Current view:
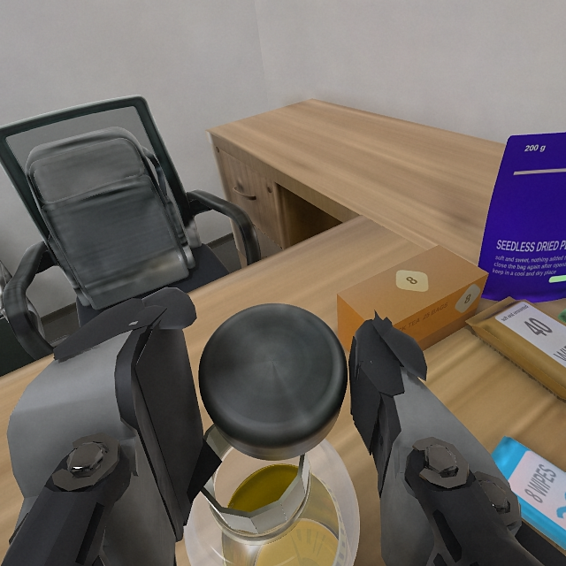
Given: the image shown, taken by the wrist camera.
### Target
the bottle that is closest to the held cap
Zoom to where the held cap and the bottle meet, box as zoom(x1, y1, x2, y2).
zoom(110, 286, 390, 566)
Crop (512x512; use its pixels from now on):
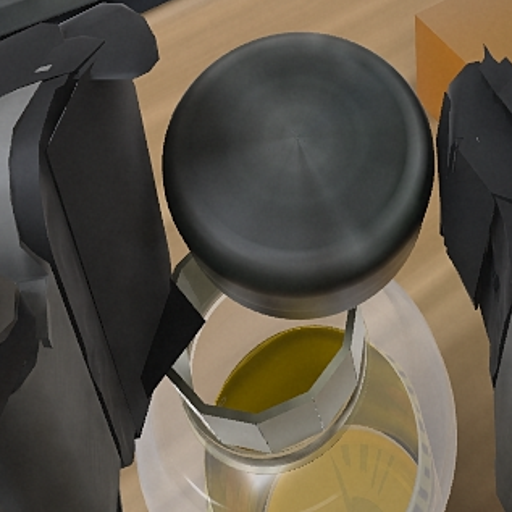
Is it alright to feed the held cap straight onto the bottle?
No. Swing the held cap's back end 13 deg away from the camera, pivoting on its bottom. Shift the held cap 13.5 mm left and 8.0 mm toward the camera. Then guide it straight on.
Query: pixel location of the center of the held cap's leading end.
(302, 186)
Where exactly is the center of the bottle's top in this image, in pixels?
(256, 305)
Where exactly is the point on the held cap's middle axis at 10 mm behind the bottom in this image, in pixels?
(299, 163)
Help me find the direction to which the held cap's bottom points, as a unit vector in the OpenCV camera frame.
[0.02, 0.61, 0.79]
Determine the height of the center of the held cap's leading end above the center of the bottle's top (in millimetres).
17.1
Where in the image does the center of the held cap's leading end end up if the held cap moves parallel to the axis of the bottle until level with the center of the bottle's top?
(314, 236)
